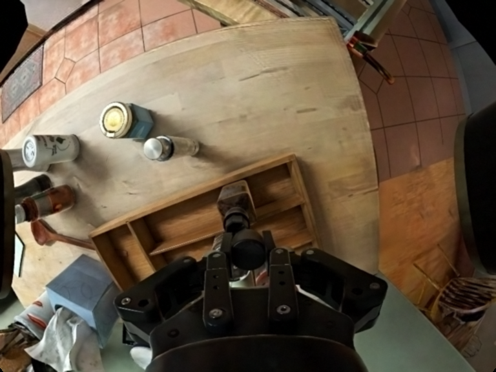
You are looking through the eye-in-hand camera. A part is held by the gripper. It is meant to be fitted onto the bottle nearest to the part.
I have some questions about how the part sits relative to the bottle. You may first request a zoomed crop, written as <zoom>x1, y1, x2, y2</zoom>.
<zoom>200, 190, 300, 290</zoom>
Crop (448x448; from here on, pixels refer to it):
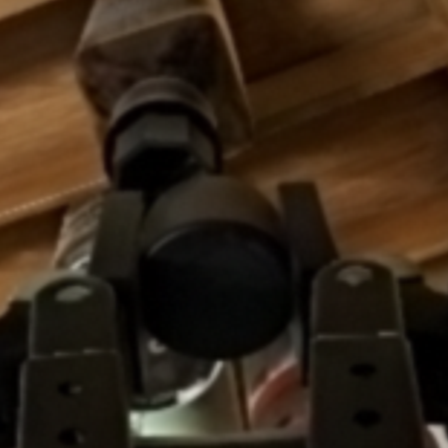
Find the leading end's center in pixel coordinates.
(213, 240)
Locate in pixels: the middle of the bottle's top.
(162, 188)
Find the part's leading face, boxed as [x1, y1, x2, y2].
[141, 175, 284, 301]
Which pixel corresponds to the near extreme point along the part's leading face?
(210, 174)
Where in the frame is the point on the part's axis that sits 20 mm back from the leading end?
(216, 294)
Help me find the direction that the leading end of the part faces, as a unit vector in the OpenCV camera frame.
[-0.03, -0.18, 0.98]
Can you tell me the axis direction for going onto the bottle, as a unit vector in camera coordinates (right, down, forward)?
[-0.04, -0.19, 0.98]
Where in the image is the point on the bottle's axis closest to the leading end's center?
(162, 226)
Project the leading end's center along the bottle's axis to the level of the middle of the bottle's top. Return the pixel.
(209, 202)
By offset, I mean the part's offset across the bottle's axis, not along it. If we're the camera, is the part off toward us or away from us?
away from us
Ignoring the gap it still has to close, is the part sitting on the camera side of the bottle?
No
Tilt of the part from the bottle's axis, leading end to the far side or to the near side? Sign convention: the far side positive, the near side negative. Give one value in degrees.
0.3
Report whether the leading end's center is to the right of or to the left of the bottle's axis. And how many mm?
right, 9 mm
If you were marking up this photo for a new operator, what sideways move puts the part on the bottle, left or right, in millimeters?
Left, 9 mm
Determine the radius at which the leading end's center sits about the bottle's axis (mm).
10 mm
